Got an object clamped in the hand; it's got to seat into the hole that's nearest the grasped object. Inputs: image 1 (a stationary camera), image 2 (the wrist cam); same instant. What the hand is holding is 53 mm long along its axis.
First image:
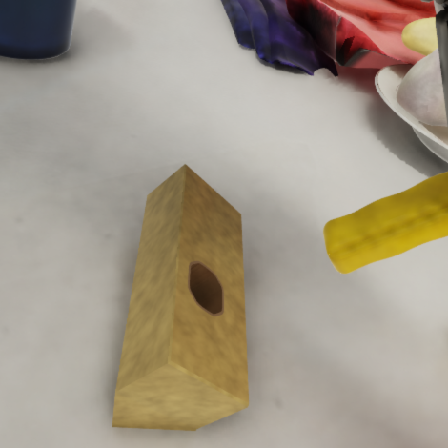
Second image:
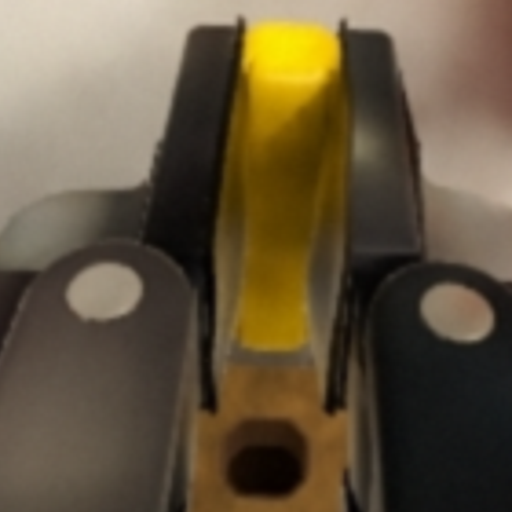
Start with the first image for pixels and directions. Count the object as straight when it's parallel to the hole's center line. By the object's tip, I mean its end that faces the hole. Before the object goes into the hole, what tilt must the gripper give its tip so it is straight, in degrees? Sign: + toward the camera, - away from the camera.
-7°

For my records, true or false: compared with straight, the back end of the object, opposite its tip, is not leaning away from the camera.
False

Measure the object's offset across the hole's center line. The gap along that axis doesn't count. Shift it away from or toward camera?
Toward

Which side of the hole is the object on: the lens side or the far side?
the far side

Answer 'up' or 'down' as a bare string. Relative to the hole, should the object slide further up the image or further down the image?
up

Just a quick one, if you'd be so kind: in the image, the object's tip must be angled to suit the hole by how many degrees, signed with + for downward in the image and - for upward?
+9°
